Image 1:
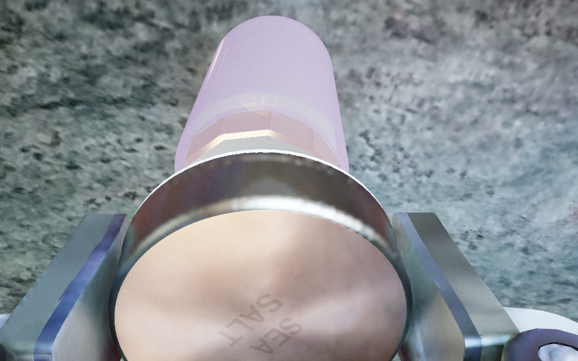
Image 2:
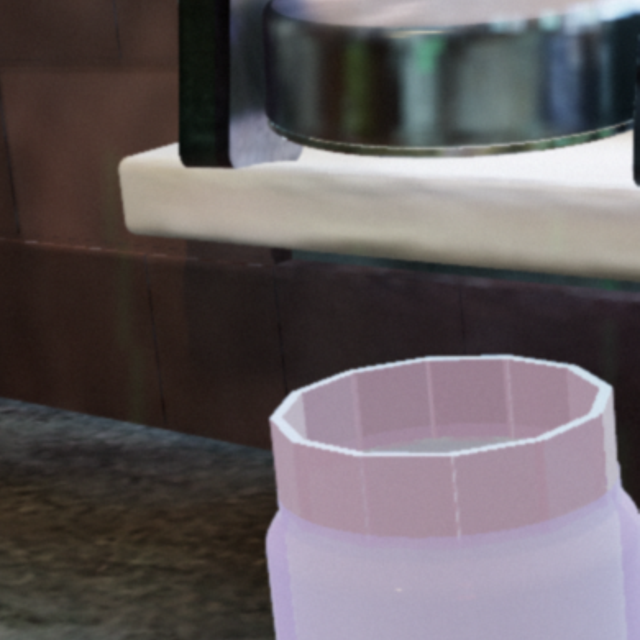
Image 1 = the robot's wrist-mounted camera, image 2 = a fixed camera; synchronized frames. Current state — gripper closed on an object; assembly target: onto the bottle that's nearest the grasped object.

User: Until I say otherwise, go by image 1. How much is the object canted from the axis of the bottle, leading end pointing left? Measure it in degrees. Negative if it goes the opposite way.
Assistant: 4

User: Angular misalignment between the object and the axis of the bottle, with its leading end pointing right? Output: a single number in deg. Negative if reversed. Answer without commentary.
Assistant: -4

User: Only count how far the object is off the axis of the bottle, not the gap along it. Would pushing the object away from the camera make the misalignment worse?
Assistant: No

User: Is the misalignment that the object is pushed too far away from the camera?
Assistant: No

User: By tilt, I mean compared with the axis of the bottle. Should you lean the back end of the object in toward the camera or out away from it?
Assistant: toward

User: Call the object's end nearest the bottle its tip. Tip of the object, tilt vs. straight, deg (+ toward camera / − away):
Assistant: 2°
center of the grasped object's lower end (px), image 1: (261, 265)
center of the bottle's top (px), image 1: (258, 207)
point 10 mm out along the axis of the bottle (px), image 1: (255, 233)
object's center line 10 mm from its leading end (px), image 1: (262, 308)
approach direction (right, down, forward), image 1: [0.01, -0.50, 0.87]
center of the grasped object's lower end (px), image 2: (463, 111)
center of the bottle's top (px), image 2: (438, 402)
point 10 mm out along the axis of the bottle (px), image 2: (431, 319)
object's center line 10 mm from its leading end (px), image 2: (460, 24)
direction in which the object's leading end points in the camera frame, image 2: [0.10, 0.94, 0.32]
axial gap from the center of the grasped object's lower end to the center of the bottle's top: 32.1 mm
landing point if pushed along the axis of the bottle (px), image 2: (484, 379)
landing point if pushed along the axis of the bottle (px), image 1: (269, 171)

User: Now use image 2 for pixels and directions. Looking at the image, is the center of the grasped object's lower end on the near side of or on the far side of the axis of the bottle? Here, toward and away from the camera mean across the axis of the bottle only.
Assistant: far side
